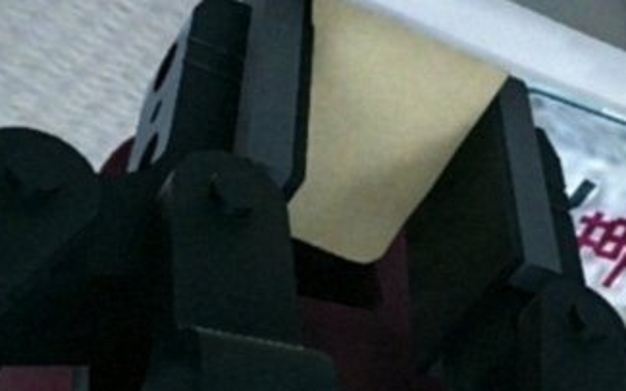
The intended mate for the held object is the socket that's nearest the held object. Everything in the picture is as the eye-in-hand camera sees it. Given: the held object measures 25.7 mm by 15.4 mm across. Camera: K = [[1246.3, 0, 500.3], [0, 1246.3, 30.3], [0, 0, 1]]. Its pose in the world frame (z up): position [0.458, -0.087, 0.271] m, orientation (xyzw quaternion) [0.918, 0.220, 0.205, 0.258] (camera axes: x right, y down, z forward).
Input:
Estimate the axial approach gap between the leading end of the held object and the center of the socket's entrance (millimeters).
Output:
13.5

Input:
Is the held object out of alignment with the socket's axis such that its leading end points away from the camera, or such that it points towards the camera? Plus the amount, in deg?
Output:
0.4° away

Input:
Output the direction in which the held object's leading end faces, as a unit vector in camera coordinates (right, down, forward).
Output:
[-0.52, 0.76, 0.39]

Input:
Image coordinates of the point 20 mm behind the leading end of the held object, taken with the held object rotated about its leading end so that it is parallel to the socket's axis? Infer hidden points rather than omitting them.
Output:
(363, 96)

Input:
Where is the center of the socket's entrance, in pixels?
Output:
(300, 257)

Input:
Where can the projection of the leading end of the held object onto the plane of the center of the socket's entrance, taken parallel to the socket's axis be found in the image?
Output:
(251, 277)

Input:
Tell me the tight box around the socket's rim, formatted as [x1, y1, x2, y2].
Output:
[212, 199, 388, 314]

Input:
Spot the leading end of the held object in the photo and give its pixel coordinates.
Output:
(294, 207)

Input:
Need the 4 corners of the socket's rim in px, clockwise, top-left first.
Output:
(212, 199), (368, 238), (388, 314), (221, 278)

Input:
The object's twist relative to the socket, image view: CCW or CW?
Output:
CW

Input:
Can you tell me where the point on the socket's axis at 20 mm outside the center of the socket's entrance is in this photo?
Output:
(363, 158)

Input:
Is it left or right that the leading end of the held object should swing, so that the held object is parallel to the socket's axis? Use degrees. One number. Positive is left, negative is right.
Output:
-1.1

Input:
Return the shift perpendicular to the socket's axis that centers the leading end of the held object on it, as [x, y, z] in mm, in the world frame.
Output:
[8.6, 0.0, -6.4]

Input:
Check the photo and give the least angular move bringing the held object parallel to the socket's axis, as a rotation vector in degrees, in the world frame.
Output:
[-1, 0, 1]

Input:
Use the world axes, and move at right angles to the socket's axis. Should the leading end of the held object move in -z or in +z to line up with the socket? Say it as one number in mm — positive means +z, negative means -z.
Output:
-6.4

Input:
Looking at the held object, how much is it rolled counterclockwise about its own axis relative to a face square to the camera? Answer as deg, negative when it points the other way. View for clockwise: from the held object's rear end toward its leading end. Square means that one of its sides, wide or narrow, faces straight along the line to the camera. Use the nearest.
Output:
+19.2

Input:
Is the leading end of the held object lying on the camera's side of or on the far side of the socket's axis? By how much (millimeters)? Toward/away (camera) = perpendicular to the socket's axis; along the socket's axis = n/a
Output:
9.8 mm to the camera's side

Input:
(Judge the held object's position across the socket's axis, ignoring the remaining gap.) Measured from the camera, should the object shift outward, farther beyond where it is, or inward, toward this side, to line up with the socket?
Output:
Outward

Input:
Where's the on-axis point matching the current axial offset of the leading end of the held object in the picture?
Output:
(342, 191)

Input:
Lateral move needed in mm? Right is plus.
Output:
4.5 mm

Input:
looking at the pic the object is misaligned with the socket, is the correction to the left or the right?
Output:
to the right

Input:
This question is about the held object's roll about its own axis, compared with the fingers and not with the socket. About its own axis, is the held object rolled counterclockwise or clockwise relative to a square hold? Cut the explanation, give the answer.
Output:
clockwise
